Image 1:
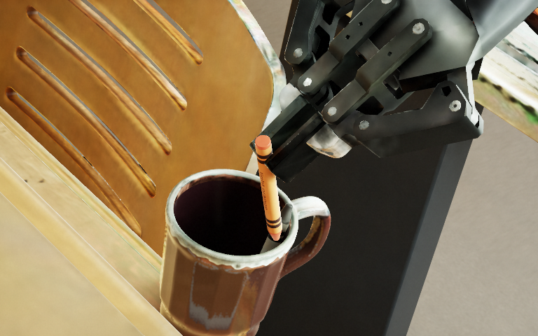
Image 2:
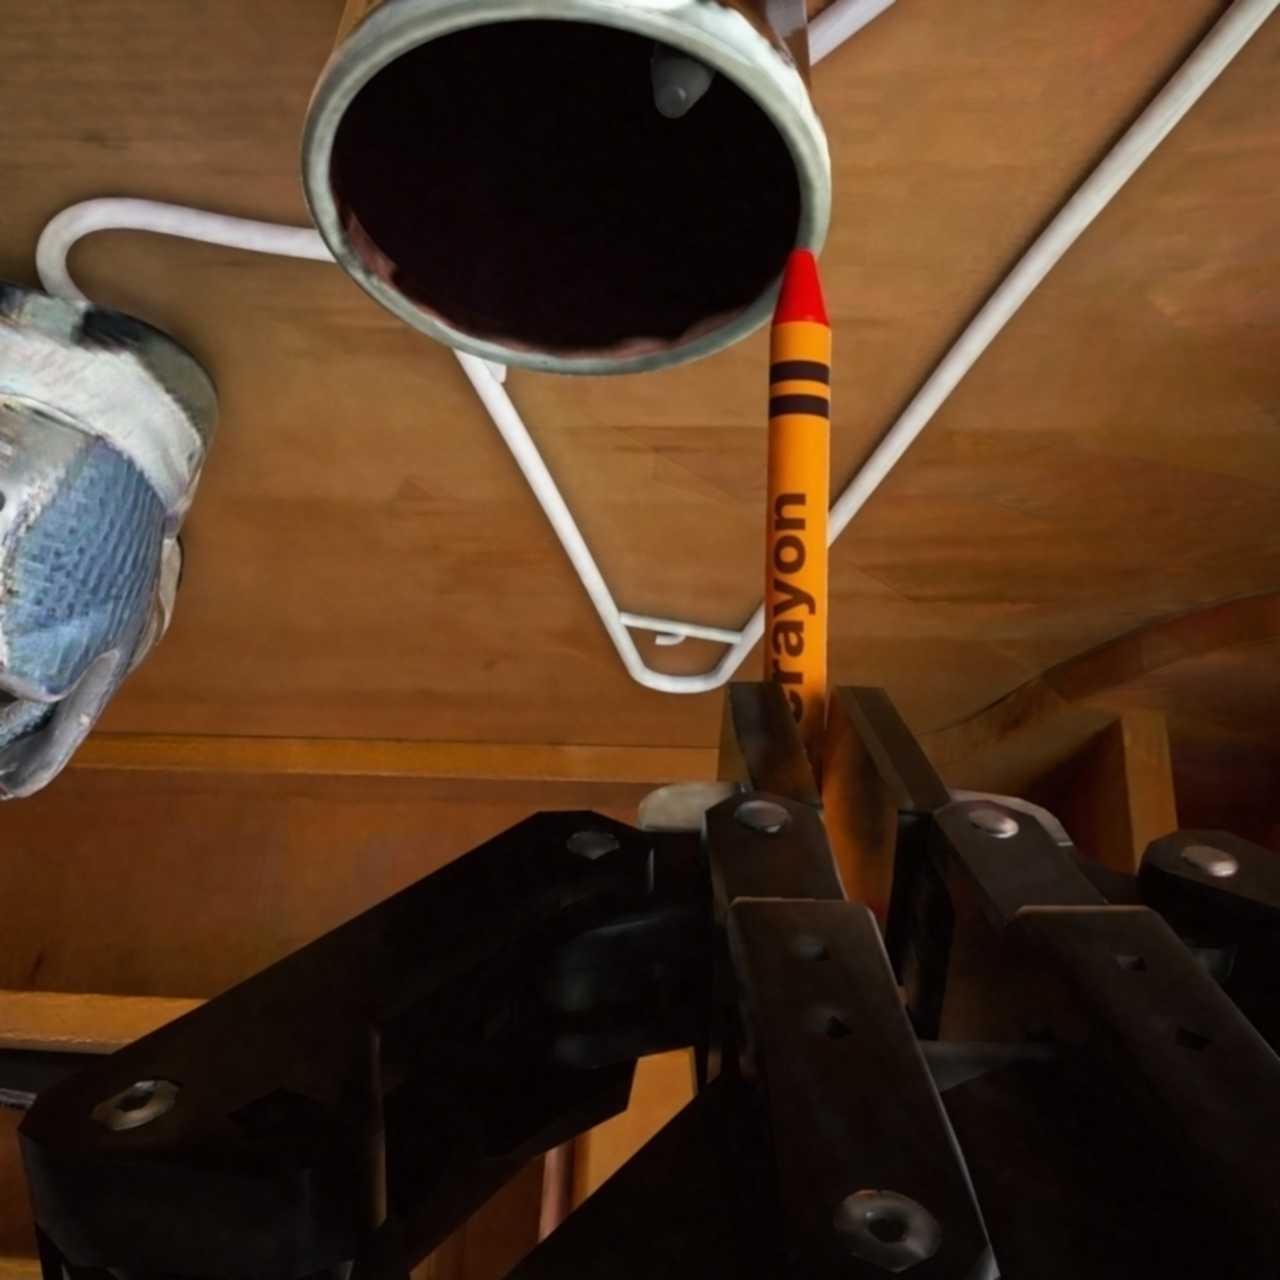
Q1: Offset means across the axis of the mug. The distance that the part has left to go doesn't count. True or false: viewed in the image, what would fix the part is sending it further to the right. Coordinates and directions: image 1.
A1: False
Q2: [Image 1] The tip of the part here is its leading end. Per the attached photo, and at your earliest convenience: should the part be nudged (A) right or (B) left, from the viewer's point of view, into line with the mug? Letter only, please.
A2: B
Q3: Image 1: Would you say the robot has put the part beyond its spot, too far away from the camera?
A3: No
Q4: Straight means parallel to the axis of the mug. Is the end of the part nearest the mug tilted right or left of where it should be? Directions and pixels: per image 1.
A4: right
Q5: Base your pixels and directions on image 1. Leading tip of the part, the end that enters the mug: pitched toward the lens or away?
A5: Away
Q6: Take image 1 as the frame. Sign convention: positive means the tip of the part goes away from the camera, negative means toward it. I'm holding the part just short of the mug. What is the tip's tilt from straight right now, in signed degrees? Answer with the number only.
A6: 15
